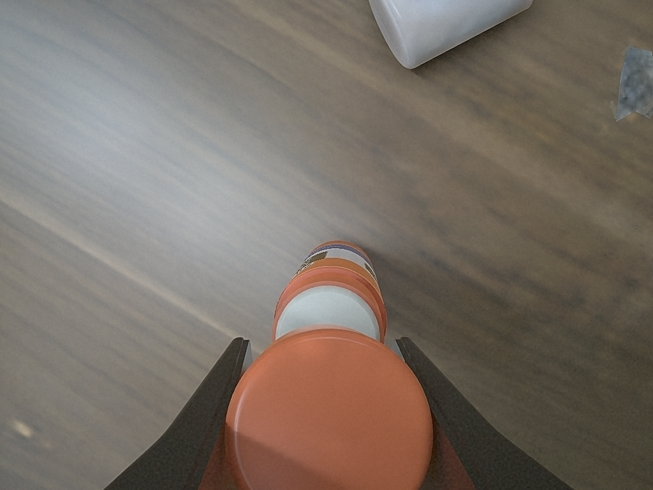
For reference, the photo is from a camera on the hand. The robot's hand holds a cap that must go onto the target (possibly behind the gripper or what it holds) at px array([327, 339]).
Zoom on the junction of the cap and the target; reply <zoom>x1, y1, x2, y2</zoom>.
<zoom>180, 170, 500, 490</zoom>
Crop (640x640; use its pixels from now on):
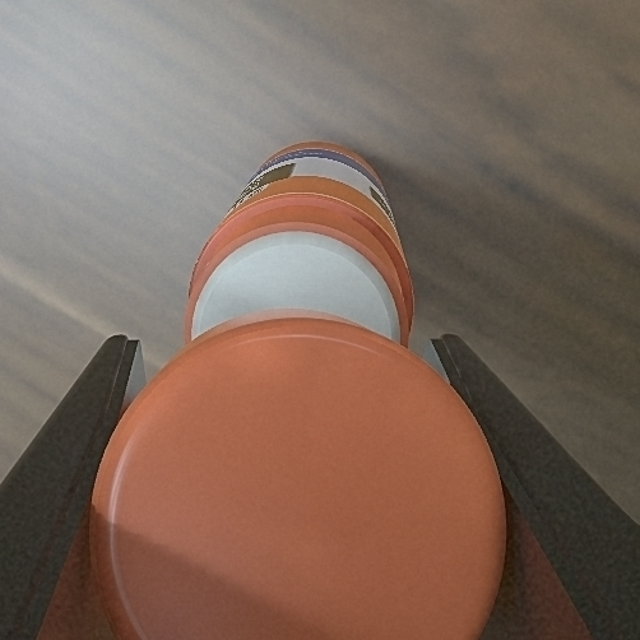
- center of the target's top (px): (295, 339)
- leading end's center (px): (288, 473)
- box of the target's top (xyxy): [190, 235, 399, 440]
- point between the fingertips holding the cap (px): (272, 360)
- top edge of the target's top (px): (295, 234)
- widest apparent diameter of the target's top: 212 px
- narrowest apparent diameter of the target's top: 203 px
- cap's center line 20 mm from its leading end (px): (297, 520)
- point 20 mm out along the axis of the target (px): (286, 392)
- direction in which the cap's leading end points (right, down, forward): [-0.03, 0.11, 0.99]
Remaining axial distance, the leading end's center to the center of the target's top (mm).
Hard to tell when looking along the axis: about 24 to 38 mm. A look from the side would help.
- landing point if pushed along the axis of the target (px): (301, 374)
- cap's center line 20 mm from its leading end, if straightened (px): (275, 578)
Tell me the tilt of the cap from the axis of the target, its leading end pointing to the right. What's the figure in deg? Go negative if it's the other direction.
-4
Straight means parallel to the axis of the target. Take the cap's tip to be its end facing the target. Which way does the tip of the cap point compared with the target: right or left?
Left
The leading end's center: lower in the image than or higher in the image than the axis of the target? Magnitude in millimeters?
lower, 3.9 mm
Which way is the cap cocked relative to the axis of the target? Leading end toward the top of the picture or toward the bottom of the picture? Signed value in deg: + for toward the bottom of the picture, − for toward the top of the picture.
+11
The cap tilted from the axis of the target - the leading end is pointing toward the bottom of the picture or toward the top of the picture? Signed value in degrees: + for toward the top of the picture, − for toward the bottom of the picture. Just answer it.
-11
